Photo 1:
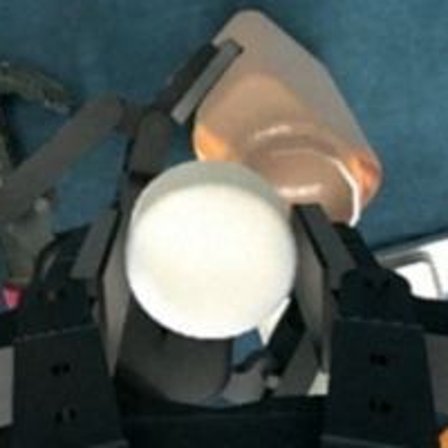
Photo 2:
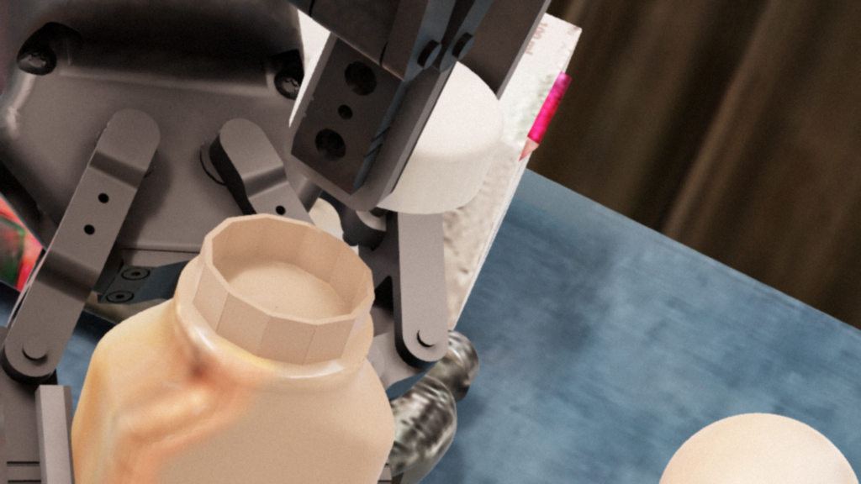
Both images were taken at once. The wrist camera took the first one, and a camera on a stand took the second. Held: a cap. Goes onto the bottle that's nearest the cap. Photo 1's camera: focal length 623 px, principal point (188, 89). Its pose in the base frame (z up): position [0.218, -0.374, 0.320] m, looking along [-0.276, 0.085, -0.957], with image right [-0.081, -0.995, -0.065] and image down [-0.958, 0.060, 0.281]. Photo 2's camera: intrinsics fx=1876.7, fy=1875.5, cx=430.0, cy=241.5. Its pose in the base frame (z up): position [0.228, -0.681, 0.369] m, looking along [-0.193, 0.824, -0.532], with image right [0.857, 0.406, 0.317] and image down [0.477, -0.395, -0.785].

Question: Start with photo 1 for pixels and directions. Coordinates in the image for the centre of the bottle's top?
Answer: (297, 205)
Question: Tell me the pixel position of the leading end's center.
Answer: (209, 233)
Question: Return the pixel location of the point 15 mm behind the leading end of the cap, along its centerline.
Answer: (211, 265)
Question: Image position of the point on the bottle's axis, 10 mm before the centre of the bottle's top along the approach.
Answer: (300, 222)
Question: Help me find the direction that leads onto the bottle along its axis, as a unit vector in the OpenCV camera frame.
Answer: [0.06, -0.28, 0.96]
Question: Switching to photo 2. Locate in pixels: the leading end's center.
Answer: (386, 151)
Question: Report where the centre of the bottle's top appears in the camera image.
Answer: (290, 266)
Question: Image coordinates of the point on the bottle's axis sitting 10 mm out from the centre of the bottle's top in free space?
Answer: (304, 227)
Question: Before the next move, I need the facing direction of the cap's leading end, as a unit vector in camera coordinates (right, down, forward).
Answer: [-0.30, 0.76, 0.58]
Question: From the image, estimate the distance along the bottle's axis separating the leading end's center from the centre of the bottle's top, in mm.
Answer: 19.7 mm
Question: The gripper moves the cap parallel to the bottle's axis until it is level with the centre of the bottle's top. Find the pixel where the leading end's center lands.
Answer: (357, 227)
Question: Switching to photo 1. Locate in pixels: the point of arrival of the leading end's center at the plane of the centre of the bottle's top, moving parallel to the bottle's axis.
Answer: (212, 198)
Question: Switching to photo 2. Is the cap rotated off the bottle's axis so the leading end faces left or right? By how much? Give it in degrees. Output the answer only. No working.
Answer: 0°
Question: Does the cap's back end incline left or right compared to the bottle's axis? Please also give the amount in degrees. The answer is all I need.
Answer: 0°
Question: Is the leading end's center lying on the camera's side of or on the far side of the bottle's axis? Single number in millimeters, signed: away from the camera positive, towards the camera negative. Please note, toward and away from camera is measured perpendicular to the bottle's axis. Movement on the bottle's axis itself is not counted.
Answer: +22.0
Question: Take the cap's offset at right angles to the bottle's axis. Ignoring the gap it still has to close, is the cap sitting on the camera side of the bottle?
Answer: No
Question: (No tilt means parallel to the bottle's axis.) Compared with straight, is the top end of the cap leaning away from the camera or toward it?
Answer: Toward
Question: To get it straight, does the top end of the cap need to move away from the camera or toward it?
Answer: Away
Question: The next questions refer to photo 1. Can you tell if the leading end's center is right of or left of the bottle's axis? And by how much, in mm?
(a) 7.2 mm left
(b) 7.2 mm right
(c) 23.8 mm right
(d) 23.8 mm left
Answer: d
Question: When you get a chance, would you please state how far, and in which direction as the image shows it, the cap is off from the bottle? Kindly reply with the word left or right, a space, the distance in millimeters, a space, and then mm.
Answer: left 23.8 mm
